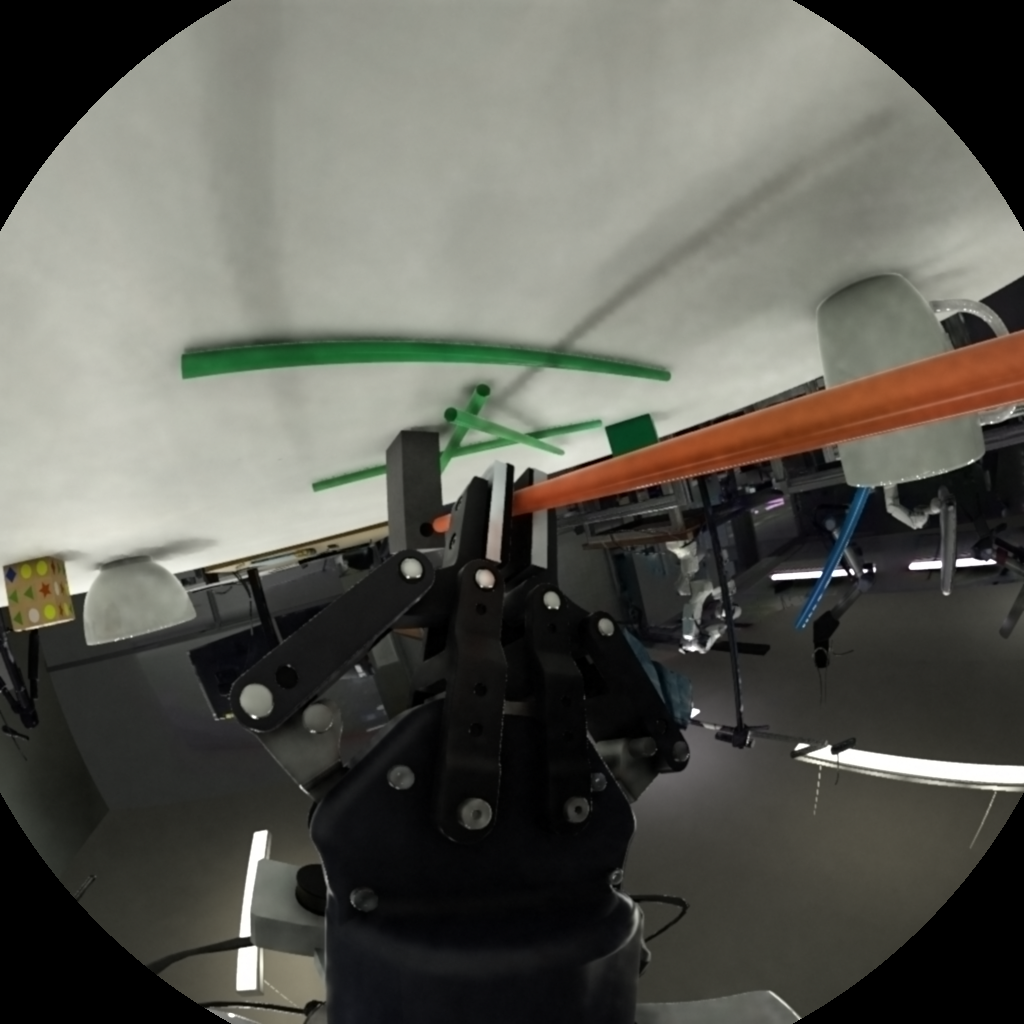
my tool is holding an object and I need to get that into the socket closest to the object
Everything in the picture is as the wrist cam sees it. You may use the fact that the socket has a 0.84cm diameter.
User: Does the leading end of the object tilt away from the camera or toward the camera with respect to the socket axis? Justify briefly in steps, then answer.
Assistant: Leading end at (439, 525)
50 mm back along its center line: (470, 516)
If it were straight, that would be at (479, 510)
The difference has a component of 9.4 px toward the camera
At about 2.12 px/mm, that's 9.4 / 2.12 = 4.4 mm
Its back end leans asin(4.4 / 50) = 5° that way, so its leading end points away from the camera
Answer: away
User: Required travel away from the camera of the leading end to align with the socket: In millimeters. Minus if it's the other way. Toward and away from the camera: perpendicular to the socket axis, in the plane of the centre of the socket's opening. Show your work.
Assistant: Leading end at (439, 525), socket at (426, 529)
Gap along the axis ≈ 14.3 mm
Pushed straight in, it lands at (431, 528)
Its miss has a component of 5.2 px away from the camera
Scale that way ≈ 1.65 px/mm
Offset = 5.2 / 1.65 = 3.2 mm
Answer: -3.2
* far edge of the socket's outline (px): (433, 527)
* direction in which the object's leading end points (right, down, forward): [-0.43, 0.10, 0.90]
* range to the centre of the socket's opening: 22.9 cm
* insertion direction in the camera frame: [-0.49, 0.15, 0.86]
